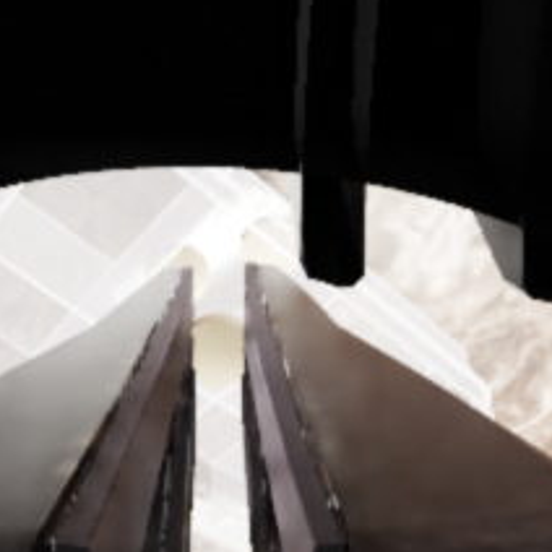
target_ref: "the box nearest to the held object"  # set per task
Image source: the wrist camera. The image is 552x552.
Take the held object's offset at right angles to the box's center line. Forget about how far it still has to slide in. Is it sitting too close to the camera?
No

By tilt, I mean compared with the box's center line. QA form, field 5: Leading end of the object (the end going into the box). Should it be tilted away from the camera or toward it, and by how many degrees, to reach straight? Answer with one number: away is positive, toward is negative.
-12°
